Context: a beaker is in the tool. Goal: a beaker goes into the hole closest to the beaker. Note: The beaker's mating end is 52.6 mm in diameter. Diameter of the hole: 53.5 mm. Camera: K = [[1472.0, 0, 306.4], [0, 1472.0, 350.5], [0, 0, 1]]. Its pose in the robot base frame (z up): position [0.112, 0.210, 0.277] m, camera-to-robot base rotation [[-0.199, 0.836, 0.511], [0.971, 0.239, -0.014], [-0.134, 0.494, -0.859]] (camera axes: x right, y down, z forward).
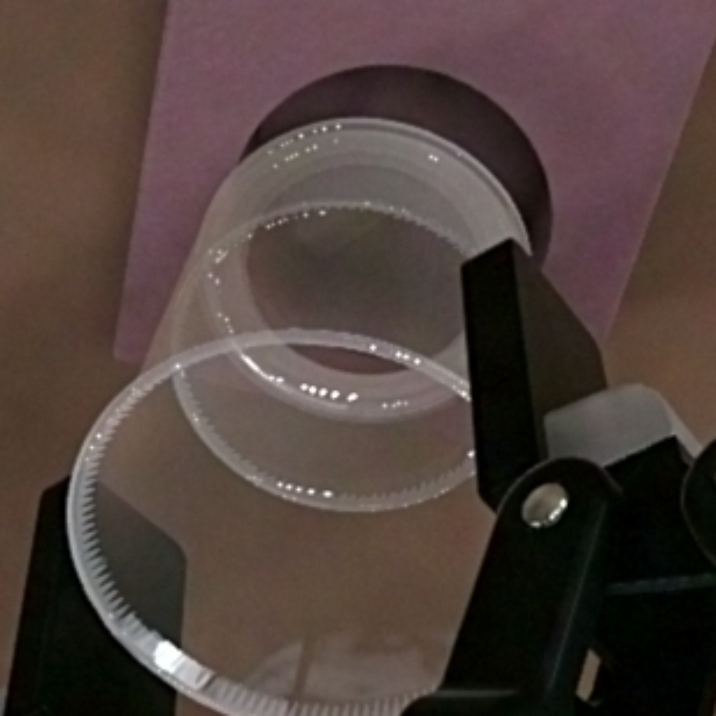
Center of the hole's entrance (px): [389, 219]
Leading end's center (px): [364, 268]
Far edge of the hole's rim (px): [359, 355]
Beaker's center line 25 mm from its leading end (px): [349, 348]
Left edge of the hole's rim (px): [231, 186]
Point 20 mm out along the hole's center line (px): [378, 273]
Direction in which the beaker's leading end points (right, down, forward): [0.12, -0.51, 0.85]
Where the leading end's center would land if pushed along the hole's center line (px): [373, 228]

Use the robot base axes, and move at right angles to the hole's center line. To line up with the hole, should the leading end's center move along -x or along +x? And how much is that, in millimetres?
-x, 2.2 mm

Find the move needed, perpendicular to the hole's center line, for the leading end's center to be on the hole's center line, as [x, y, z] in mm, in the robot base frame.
[-2.2, 2.2, 0.0]

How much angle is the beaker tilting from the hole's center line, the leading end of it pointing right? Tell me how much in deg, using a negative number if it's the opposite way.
-1

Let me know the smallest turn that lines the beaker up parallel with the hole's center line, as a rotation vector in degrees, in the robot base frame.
[1, -1, 0]

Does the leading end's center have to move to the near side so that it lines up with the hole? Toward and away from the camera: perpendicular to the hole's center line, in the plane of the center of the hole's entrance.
Yes

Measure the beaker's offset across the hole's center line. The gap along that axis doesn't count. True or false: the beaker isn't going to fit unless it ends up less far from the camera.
True
